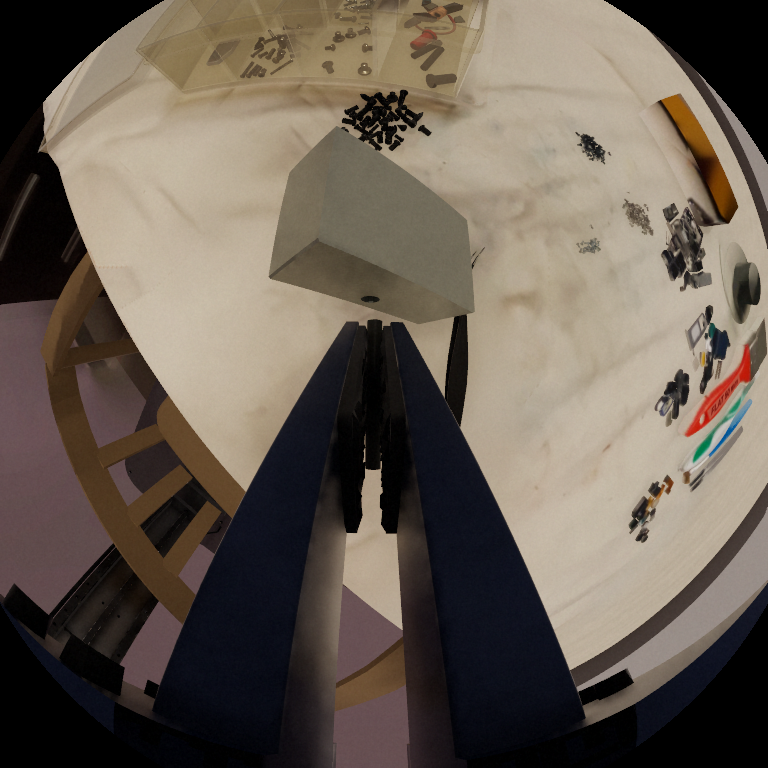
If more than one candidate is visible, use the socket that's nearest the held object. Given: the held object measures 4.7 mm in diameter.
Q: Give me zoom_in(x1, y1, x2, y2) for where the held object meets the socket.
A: zoom_in(300, 250, 460, 410)
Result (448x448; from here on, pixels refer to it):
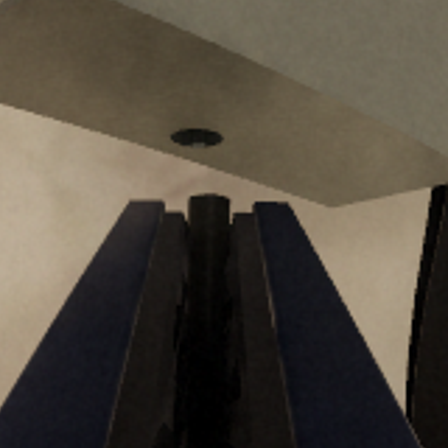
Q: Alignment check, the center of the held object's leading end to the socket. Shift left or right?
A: left
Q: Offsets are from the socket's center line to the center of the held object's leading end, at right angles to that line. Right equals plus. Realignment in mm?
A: -1.6 mm
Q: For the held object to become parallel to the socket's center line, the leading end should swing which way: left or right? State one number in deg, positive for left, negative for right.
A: -1
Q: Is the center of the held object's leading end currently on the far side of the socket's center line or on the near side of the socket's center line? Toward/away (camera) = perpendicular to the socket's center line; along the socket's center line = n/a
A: far side
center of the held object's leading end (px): [209, 200]
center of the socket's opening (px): [196, 138]
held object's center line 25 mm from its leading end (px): [206, 426]
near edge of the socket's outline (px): [197, 128]
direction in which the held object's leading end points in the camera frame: [0.01, -1.00, 0.08]
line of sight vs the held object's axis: 74°
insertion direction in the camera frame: [0.02, -1.00, 0.09]
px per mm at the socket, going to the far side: 3.3
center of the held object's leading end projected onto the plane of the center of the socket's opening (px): [210, 151]
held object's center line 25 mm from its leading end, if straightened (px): [203, 426]
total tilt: 1°
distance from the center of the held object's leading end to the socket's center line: 4.4 mm
